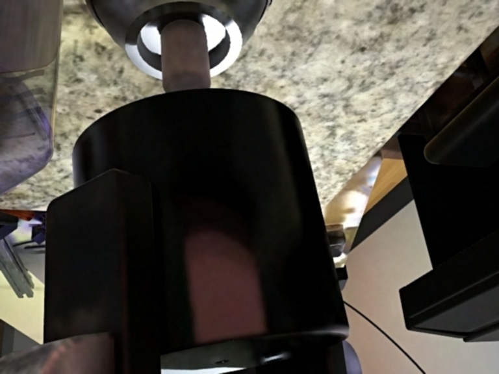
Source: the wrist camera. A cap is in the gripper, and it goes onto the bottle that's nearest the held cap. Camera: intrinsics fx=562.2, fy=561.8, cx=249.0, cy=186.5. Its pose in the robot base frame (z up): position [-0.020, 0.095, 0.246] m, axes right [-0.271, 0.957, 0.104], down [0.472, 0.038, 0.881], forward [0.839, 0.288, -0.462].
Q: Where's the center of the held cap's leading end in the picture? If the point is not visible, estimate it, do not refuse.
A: (190, 152)
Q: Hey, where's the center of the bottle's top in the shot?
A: (187, 88)
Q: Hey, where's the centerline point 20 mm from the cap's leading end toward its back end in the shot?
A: (202, 234)
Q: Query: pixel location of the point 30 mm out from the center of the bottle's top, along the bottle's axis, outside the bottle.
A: (194, 197)
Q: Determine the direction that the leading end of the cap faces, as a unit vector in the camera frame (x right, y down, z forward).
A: [-0.17, -0.91, 0.39]
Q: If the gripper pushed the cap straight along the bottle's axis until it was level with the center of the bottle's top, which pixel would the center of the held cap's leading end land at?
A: (186, 84)
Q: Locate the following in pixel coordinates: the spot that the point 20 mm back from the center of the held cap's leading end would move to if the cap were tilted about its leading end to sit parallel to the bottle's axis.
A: (195, 232)
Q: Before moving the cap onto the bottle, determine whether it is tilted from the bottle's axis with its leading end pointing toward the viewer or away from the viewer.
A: toward
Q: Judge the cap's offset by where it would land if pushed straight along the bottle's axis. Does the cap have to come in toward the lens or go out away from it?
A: out
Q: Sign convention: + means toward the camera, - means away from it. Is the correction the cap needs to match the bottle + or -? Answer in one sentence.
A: The correction is -.
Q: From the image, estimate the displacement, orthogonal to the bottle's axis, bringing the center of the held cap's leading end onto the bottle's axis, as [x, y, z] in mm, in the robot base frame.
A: [1.7, 0.6, 0.0]
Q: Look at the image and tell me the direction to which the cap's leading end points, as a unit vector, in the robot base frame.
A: [-0.06, -0.08, -0.99]
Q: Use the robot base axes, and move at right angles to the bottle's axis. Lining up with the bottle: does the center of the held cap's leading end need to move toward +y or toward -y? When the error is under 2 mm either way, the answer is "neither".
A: neither
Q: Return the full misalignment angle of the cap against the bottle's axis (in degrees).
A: 6
